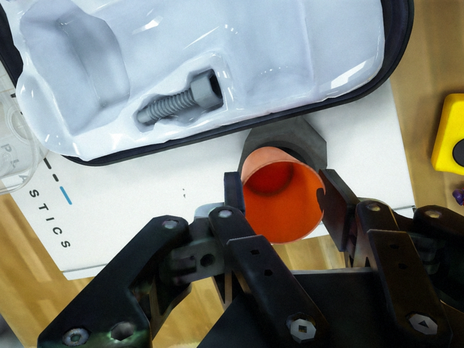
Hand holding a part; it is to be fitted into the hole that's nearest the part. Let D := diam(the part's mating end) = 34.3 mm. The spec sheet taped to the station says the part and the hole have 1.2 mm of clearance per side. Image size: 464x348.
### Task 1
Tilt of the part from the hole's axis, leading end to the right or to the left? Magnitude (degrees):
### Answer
left, 13°
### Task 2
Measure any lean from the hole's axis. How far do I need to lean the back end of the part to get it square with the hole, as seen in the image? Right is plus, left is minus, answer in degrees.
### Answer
-13°
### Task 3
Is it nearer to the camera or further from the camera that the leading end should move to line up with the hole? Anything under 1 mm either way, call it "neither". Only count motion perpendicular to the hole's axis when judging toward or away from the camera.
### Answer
further
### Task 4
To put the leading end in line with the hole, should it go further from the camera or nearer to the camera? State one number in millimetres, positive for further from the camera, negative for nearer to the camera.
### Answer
3.6
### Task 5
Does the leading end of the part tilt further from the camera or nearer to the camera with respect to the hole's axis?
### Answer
further
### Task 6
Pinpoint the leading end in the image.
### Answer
[267, 171]
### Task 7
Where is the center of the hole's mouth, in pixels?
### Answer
[278, 174]
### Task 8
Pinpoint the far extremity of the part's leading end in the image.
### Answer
[262, 195]
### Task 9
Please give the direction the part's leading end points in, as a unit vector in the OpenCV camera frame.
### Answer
[-0.04, -0.29, 0.96]
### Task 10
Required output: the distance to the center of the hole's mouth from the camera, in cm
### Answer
22.0 cm
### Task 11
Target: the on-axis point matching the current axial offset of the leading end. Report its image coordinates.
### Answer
[277, 179]
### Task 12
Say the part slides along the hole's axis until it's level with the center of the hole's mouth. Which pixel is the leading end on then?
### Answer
[268, 166]
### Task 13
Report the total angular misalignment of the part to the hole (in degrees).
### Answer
18°
